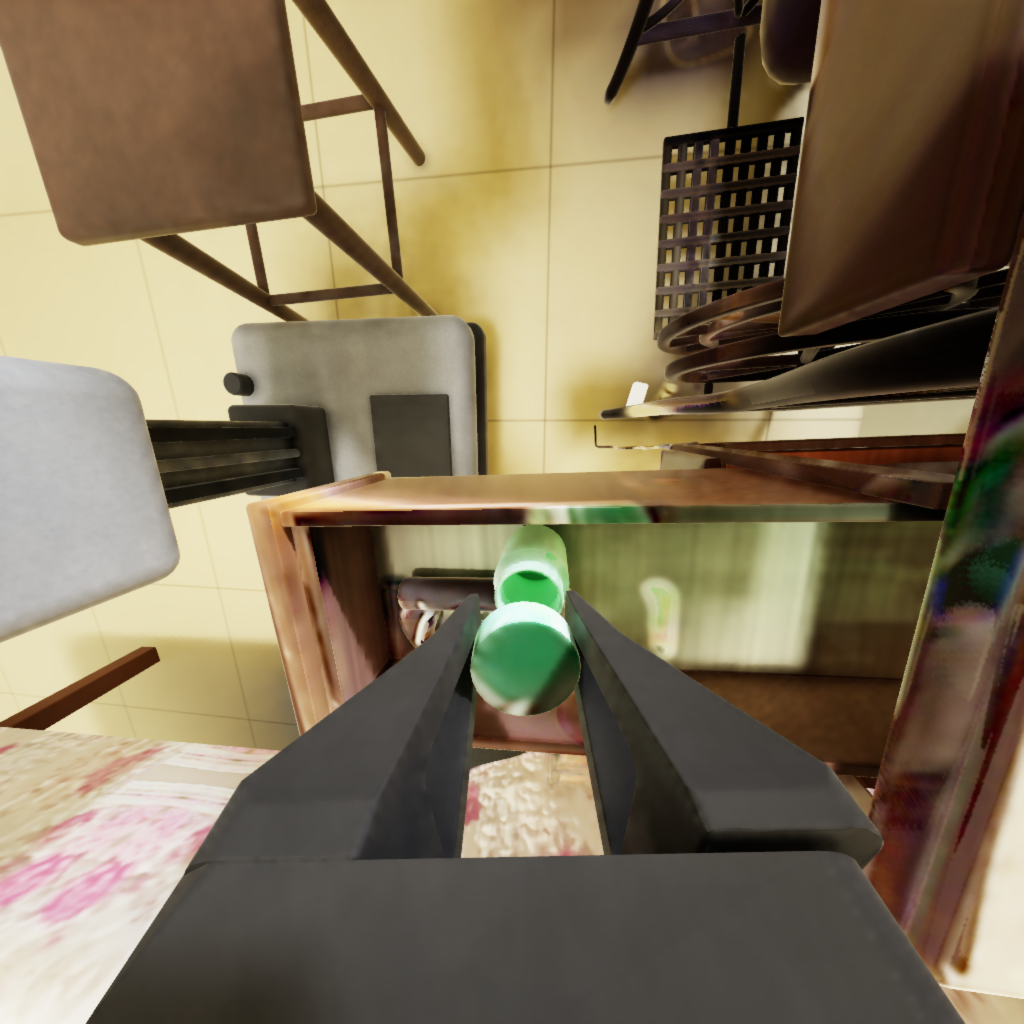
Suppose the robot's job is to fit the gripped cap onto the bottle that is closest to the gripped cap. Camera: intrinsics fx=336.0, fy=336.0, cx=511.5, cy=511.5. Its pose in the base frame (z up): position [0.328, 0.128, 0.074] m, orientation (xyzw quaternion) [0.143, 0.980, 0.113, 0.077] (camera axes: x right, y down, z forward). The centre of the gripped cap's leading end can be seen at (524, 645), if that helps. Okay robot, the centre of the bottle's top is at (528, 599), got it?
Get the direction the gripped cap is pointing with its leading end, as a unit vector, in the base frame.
[0.12, -0.02, -0.99]
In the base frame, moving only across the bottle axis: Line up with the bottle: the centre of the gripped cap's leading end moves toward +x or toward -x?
-x
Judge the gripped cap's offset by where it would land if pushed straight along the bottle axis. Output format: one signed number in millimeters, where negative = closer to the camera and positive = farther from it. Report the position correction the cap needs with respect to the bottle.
-3.2
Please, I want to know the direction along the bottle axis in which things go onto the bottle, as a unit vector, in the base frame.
[0.00, 0.00, -1.00]
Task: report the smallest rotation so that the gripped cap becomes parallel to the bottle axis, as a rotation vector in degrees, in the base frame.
[1, 7, 0]
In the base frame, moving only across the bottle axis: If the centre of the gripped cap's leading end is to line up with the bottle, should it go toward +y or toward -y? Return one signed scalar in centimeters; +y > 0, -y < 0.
-0.32
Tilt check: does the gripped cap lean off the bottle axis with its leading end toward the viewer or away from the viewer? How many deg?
away, 2°
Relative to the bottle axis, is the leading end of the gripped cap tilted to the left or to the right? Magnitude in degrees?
left, 7°
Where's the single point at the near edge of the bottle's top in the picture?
(533, 567)
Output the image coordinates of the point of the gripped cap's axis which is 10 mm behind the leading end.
(525, 668)
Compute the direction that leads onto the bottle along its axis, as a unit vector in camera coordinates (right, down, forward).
[0.12, -0.24, 0.96]
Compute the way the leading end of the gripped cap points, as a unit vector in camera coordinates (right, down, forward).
[0.00, -0.23, 0.97]
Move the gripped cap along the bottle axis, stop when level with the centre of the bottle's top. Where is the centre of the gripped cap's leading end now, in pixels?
(529, 608)
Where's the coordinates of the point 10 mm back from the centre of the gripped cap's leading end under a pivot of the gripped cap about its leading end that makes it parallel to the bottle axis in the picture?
(521, 669)
